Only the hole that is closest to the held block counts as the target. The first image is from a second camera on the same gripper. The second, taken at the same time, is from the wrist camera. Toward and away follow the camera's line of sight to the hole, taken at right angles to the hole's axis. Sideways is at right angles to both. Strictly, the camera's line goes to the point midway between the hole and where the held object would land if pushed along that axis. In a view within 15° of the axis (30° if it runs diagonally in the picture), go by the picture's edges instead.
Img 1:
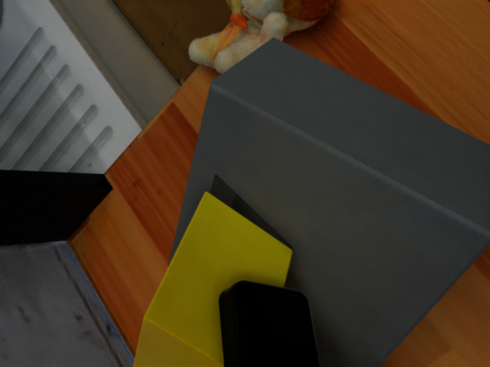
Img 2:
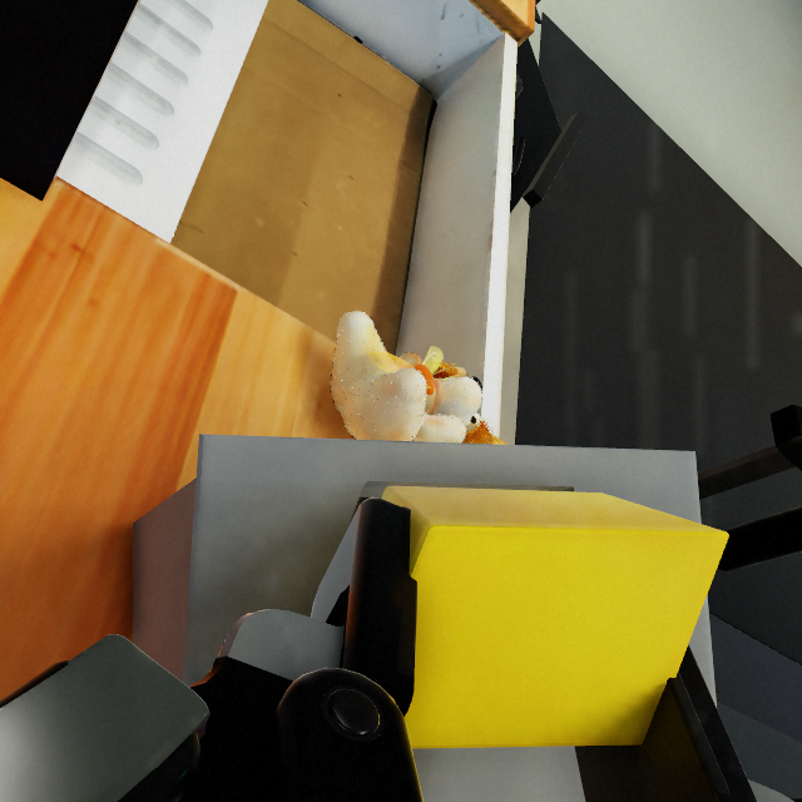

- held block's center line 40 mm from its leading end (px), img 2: (543, 637)
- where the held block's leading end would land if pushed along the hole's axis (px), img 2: (459, 567)
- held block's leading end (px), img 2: (466, 566)
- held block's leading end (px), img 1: (233, 264)
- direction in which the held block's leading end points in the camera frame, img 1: [0.25, -0.62, 0.75]
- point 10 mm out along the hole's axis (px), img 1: (220, 276)
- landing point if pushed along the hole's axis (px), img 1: (242, 252)

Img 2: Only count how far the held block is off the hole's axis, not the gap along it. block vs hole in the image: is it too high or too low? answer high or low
low

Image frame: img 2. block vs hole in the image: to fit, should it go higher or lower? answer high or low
high
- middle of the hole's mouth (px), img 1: (237, 254)

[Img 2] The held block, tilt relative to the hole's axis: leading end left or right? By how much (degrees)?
left, 0.3 degrees

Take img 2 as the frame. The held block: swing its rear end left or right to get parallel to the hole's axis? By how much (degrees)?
left, 0.3 degrees

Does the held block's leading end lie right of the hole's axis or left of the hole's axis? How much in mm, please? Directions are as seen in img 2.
right, 2.2 mm

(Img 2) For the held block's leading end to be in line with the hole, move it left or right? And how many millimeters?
left, 2.2 mm
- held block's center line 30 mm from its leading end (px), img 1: (200, 356)
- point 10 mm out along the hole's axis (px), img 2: (459, 557)

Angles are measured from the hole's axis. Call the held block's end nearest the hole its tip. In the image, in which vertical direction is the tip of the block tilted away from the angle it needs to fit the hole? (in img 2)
Up
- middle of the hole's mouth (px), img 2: (447, 560)

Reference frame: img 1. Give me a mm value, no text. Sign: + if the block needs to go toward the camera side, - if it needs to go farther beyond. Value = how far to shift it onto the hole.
-2.4

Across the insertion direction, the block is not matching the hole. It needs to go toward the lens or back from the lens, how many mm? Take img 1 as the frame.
Back from the lens, 2.4 mm.

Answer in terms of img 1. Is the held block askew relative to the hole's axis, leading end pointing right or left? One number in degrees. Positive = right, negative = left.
-13.9
